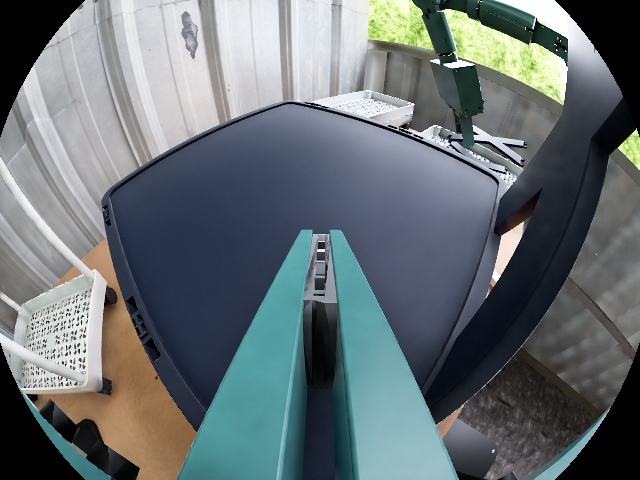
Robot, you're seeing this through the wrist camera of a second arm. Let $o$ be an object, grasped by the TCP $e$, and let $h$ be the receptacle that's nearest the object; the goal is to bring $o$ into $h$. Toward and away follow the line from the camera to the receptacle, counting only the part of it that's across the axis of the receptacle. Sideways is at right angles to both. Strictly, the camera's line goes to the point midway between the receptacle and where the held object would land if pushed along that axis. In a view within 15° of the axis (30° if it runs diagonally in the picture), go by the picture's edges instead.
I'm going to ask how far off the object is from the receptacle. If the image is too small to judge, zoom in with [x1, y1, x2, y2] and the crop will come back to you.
[370, 60, 590, 280]
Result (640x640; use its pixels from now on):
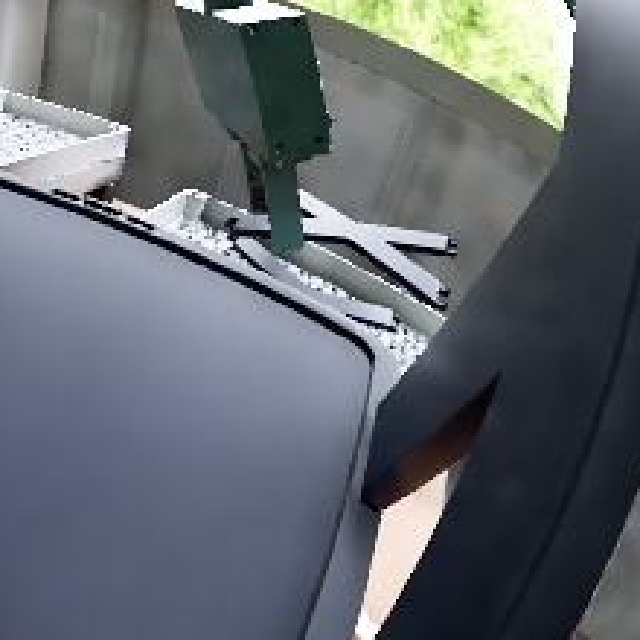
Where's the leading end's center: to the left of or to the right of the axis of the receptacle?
right
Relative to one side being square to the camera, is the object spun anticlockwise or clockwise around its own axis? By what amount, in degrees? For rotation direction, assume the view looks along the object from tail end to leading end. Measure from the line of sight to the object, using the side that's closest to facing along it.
clockwise, 7 degrees
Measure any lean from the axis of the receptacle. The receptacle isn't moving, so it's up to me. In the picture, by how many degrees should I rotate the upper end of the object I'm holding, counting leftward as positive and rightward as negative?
-10°
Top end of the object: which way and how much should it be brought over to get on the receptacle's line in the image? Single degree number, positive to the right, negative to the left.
10°
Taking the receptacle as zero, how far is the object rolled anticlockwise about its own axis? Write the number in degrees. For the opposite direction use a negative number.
-3
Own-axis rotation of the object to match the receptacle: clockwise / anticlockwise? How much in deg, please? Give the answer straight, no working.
anticlockwise, 3 degrees
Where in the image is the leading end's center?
[349, 237]
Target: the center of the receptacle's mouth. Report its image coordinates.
[314, 279]
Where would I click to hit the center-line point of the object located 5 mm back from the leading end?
[350, 232]
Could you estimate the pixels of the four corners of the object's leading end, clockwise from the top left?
[217, 233], [274, 184], [456, 247], [444, 316]
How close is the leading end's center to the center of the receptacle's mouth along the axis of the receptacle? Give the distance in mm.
Unclear at this size: probably 7 to 65 mm. A closer look would help.
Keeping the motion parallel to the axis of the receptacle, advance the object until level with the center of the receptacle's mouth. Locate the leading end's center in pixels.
[331, 284]
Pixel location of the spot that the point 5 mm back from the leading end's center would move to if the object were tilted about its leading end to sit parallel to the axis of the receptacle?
[351, 232]
